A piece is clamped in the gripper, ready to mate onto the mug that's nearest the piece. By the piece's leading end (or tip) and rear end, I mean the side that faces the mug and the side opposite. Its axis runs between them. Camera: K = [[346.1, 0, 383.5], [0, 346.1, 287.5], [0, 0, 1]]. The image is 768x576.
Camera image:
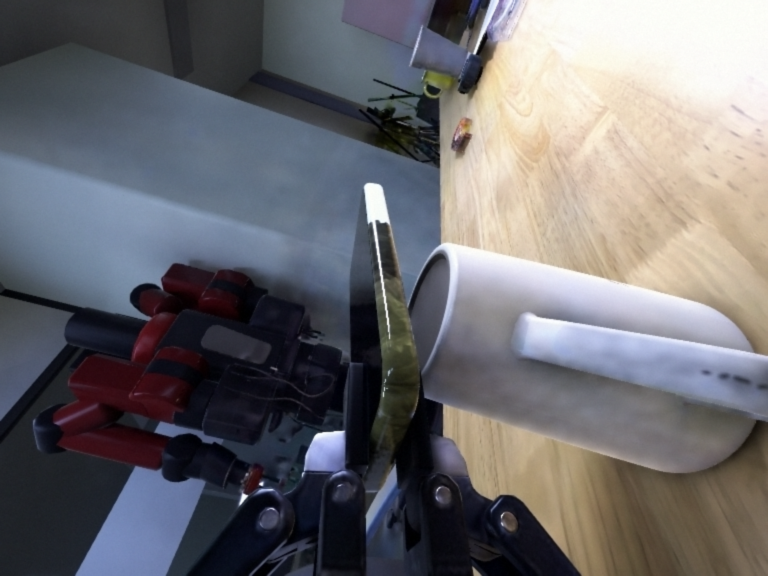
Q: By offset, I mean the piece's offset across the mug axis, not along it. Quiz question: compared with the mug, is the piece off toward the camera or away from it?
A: Away from it
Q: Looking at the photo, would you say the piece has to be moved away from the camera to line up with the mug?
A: No
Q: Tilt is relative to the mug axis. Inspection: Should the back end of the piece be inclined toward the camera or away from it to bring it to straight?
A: The back end should be inclined 2° away from the camera.
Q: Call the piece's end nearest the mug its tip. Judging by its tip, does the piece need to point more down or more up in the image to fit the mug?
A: down
